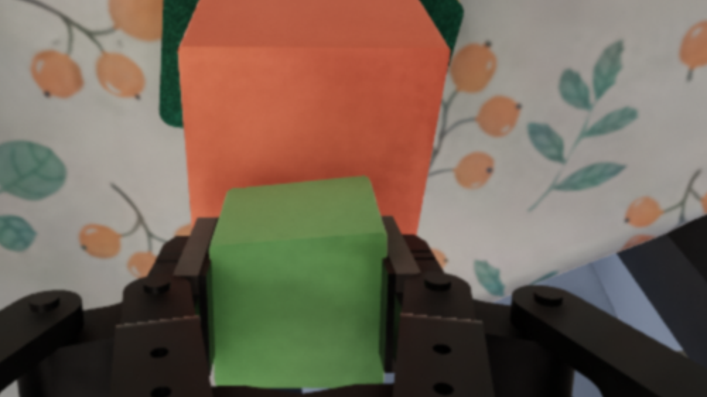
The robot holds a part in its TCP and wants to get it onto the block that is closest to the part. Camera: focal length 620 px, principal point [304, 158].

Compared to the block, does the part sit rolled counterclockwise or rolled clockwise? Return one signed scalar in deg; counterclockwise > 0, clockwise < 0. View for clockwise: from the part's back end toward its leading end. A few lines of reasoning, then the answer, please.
Across its leading end, its midline runs from [228, 242] to [367, 241]
Matched to the block, that would run from [228, 241] to [367, 242]
So it's rolled about 1° counterclockwise
Answer: 1
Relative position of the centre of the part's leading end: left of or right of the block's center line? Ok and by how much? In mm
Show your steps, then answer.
Leading end at [298, 242], block at [309, 166]
Gap along the axis ≈ 16.1 mm
Pushed straight on, it lands at [297, 207]
Its miss has a component of 13.3 px left
Scale that way ≈ 3.49 px/mm
Offset = 13.3 / 3.49 = 3.8 mm
Answer: 3.8 mm left
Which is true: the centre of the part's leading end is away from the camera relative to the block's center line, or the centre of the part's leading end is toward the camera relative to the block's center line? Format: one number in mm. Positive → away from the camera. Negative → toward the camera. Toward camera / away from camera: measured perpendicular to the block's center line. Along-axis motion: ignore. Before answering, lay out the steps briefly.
Leading end at [298, 242], block at [309, 166]
Gap along the axis ≈ 16.1 mm
Pushed straight on, it lands at [297, 207]
Its miss has a component of 40.9 px away from the camera
Scale that way ≈ 2.9 px/mm
Offset = 40.9 / 2.9 = 14.1 mm
Answer: 14.1
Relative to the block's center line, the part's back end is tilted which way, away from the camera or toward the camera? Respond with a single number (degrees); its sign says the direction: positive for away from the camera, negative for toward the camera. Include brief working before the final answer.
If it were straight, the part would be seen about 39° from end-on
It's seen about 23° from end-on
Its back end leans 39 - 23 = 16° toward the camera, so its leading end points away from the camera
Answer: -16
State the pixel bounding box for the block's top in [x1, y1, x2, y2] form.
[174, 42, 451, 265]
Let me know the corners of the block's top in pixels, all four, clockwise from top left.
[174, 42], [451, 47], [417, 265], [193, 263]
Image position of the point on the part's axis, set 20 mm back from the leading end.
[299, 274]
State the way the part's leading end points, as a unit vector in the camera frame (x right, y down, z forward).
[-0.03, -0.26, 0.97]
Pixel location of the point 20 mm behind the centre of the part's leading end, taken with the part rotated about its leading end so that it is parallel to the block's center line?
[298, 294]
